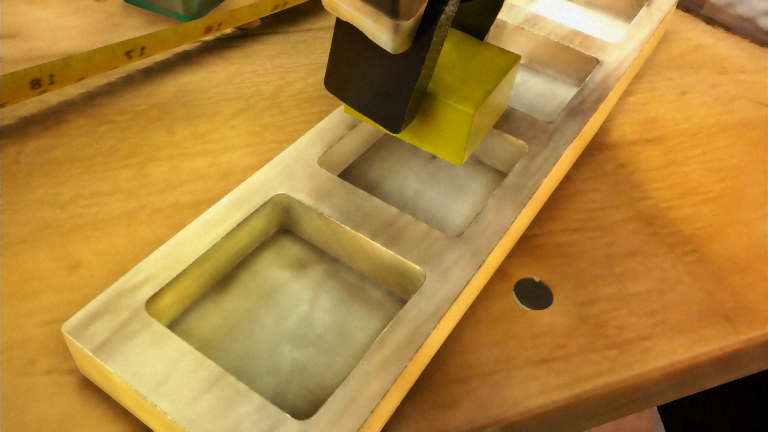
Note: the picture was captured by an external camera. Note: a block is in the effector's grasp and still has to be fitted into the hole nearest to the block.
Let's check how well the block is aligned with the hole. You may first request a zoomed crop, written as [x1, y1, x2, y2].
[190, 0, 610, 420]
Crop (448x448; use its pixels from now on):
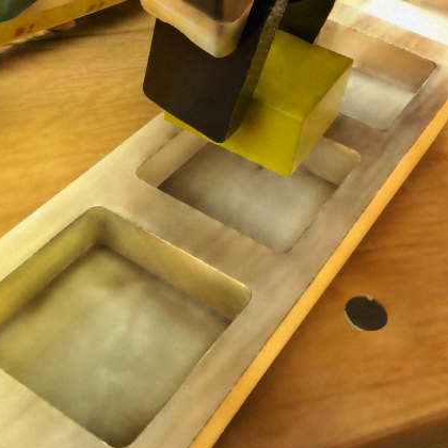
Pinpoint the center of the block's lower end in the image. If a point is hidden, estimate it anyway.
[252, 118]
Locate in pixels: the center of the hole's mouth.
[252, 164]
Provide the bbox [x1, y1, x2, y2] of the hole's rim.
[129, 91, 365, 257]
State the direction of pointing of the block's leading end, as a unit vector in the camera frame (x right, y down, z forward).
[-0.12, 0.67, 0.73]
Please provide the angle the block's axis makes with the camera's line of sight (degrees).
53
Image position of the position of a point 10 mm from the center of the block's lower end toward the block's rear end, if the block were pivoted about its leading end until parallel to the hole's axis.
[259, 81]
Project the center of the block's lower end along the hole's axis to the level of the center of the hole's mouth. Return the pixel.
[251, 127]
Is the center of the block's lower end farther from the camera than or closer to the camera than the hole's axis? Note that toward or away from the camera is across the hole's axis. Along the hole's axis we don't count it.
farther
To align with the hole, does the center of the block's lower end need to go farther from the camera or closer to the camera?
closer
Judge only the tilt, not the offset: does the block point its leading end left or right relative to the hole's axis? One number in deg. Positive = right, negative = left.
-2
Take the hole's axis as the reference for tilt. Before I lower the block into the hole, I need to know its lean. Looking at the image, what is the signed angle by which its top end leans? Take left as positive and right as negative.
-2°
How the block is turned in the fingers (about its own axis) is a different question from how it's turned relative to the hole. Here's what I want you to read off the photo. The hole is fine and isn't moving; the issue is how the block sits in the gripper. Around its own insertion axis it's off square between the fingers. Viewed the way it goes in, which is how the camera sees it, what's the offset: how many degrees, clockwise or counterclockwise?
3 degrees counterclockwise
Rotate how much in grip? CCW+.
-3°
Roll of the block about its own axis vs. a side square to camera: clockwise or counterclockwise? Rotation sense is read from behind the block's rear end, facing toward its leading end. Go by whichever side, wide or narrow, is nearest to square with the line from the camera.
clockwise
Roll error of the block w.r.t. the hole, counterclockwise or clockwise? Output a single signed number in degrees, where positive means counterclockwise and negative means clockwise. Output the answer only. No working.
3
